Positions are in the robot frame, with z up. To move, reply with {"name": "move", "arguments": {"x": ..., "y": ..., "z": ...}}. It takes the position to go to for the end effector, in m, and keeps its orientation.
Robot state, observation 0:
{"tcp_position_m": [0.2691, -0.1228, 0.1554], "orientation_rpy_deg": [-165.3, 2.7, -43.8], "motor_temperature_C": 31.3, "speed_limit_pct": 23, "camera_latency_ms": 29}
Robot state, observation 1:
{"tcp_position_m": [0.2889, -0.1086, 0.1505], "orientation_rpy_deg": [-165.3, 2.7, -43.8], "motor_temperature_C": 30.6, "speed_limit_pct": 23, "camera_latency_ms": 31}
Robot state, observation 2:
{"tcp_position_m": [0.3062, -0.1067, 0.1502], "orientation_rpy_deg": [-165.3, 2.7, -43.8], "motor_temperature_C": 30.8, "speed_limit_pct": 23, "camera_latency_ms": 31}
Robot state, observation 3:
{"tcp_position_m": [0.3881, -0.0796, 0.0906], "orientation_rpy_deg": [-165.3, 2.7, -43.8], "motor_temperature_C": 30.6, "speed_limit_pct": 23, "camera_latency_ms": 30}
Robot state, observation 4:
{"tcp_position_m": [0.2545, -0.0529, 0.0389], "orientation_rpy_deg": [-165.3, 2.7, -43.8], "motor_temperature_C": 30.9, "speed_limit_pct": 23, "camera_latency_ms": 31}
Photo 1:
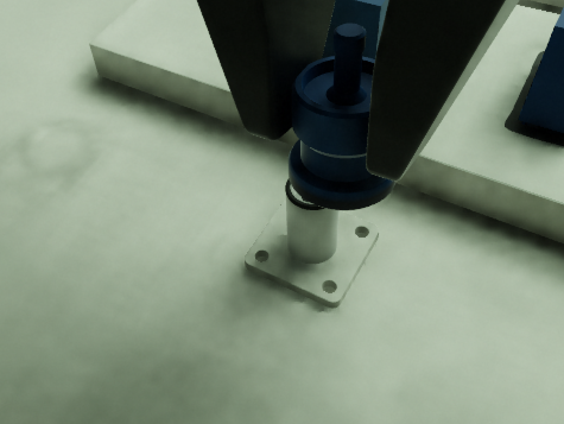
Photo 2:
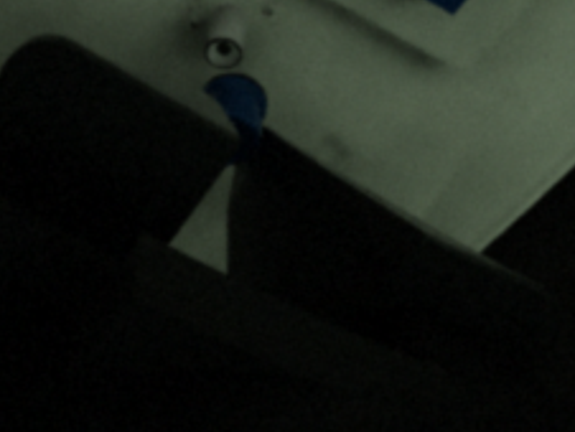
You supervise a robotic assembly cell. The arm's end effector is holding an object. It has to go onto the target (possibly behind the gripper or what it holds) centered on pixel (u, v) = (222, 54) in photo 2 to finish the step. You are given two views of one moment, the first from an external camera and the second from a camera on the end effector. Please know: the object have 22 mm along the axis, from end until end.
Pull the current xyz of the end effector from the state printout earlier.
[0.2545, -0.0529, 0.0389]
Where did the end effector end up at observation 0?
[0.2691, -0.1228, 0.1554]
